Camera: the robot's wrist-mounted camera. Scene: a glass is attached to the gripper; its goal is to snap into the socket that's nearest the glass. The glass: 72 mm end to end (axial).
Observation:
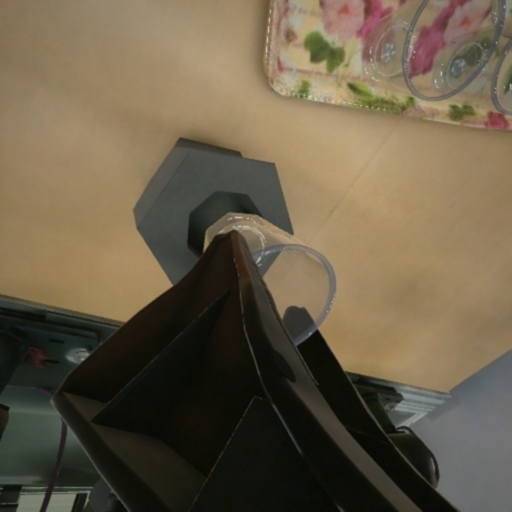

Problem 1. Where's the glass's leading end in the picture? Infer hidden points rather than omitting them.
[236, 244]
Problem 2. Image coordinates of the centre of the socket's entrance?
[227, 231]
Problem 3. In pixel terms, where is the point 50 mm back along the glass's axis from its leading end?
[261, 282]
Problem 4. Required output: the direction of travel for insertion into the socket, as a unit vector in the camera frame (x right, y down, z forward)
[-0.44, -0.36, 0.82]
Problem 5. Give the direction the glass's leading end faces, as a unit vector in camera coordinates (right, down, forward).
[-0.33, -0.45, 0.83]
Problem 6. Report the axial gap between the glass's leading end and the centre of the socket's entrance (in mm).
7 mm
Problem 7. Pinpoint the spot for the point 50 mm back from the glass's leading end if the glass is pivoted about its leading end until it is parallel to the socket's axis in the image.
[271, 274]
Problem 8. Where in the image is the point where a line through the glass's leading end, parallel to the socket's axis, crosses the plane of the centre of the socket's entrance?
[233, 240]
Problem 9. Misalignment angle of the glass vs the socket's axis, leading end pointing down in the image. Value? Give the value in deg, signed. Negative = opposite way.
-4.5
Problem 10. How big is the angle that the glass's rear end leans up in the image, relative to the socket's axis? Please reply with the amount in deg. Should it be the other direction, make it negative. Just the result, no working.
-4.5
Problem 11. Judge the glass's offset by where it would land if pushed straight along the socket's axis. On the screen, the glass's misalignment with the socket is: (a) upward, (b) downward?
(b) downward
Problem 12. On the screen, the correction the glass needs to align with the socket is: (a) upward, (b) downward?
(a) upward
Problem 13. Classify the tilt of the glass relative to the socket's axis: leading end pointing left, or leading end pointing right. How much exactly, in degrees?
Right, 6.7 degrees
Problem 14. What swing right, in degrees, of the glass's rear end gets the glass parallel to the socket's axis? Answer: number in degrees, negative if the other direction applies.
6.7
